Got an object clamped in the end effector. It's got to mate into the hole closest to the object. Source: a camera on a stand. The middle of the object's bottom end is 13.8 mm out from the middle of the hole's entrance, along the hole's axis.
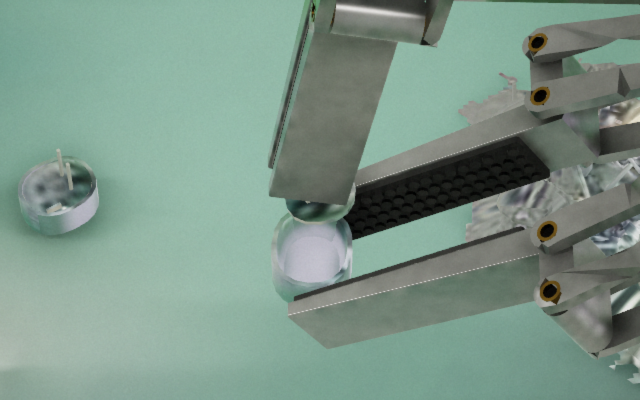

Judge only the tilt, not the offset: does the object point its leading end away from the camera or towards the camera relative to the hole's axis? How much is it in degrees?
Towards, 11°
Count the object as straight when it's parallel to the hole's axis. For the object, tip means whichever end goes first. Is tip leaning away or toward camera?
toward
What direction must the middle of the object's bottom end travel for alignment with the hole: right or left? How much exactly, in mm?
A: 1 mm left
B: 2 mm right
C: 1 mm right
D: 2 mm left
D
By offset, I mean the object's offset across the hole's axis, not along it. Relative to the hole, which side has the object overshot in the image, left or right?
Right
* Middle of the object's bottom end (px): [320, 193]
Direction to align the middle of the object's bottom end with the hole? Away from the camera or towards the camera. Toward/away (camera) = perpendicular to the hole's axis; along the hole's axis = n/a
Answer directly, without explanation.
Towards
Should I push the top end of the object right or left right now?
Right
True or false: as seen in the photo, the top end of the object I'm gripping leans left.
True
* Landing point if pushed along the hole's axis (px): [319, 220]
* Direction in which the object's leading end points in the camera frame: [0.14, 0.70, 0.71]
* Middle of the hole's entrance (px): [312, 246]
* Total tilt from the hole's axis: 14°
